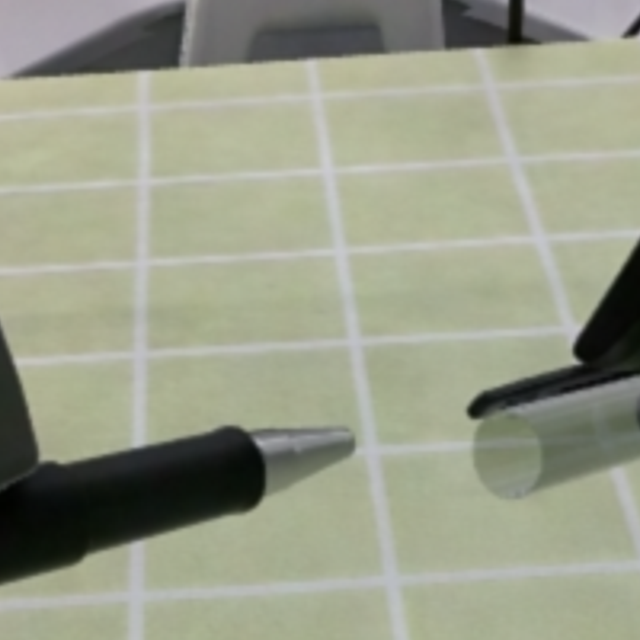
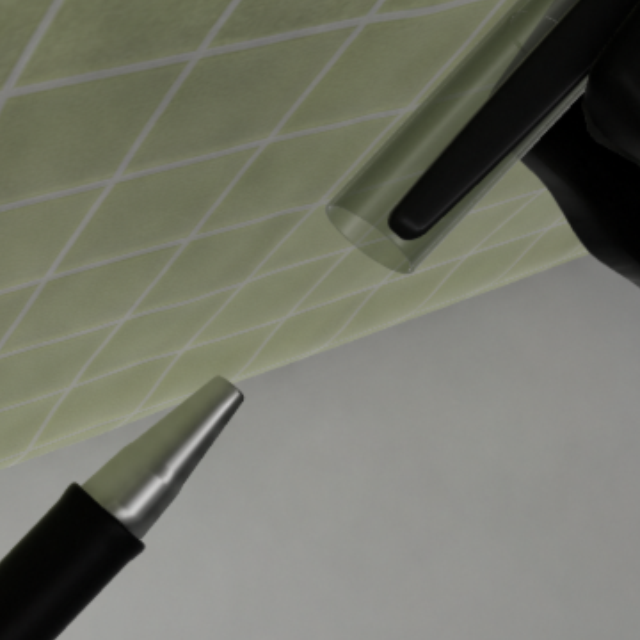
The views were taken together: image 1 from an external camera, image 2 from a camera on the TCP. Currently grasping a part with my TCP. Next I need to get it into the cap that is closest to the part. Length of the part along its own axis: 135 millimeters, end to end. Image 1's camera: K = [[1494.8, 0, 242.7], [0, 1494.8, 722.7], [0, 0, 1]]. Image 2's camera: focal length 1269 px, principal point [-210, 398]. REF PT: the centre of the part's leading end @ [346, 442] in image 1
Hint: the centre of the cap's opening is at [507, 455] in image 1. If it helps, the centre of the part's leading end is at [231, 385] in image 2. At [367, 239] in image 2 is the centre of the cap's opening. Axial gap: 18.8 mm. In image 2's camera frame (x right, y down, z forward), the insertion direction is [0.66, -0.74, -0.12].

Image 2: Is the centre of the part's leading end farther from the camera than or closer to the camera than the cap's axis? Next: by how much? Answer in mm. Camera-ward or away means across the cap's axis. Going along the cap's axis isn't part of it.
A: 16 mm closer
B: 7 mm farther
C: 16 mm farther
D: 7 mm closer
D

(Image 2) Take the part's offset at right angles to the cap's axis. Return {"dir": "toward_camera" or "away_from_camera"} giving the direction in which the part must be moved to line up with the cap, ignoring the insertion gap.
{"dir": "away_from_camera"}
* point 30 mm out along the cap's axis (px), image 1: [316, 509]
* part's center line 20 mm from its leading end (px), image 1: [201, 477]
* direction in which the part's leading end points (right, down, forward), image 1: [0.73, -0.29, 0.62]
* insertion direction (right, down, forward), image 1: [0.72, -0.28, 0.63]
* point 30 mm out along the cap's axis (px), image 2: [141, 480]
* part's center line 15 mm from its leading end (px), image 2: [113, 510]
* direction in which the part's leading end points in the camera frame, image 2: [0.67, -0.74, -0.11]
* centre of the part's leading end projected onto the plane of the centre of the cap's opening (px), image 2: [384, 223]
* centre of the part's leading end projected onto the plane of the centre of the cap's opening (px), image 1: [461, 413]
